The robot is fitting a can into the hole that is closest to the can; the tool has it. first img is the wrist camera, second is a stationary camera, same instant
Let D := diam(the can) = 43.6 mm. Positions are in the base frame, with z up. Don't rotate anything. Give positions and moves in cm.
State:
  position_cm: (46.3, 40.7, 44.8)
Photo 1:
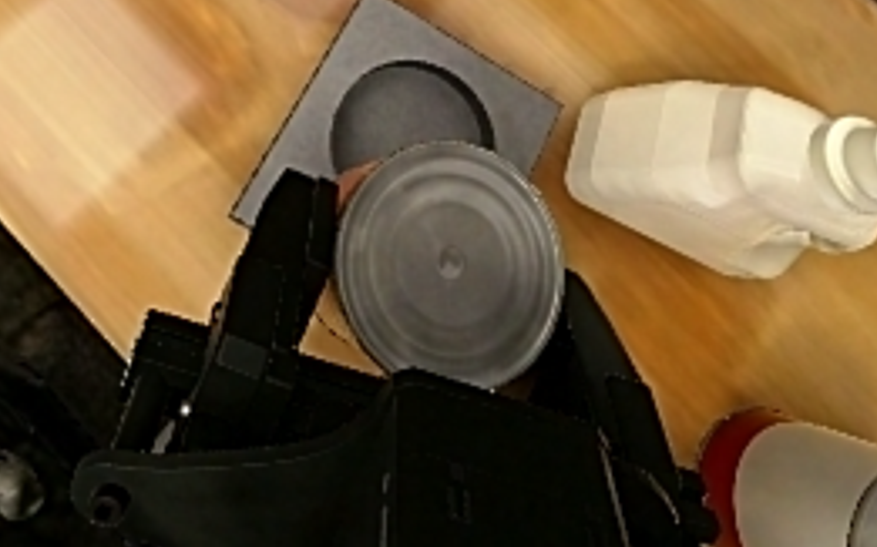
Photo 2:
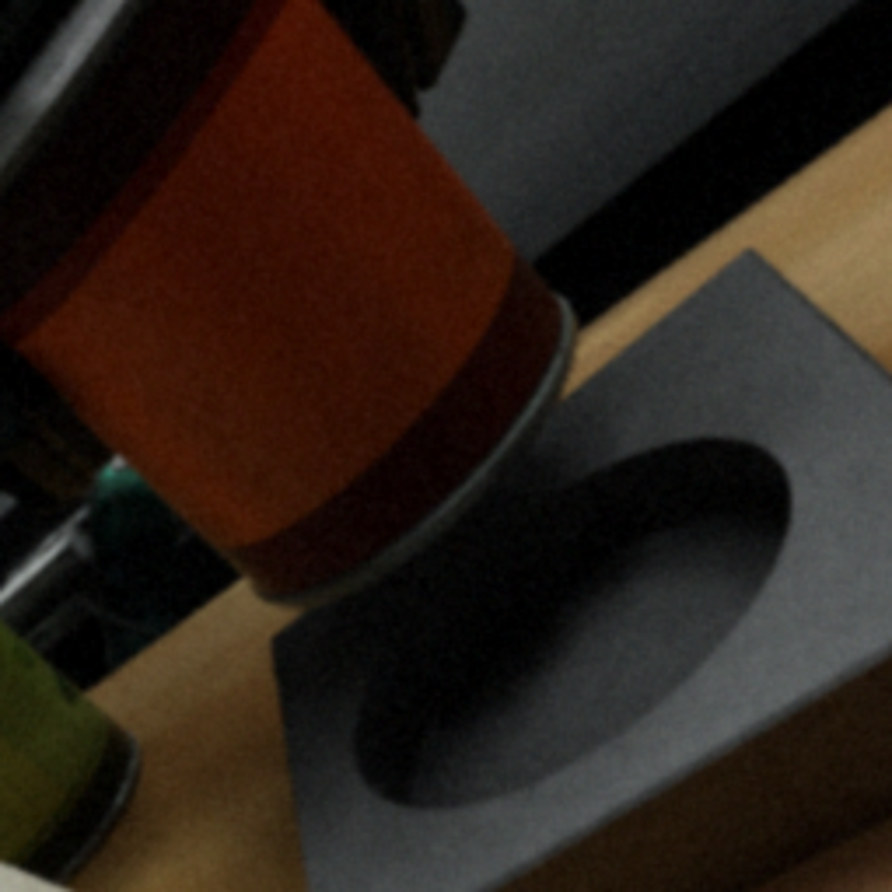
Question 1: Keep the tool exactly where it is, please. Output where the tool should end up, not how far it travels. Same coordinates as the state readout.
(46.3, 40.7, 44.8)
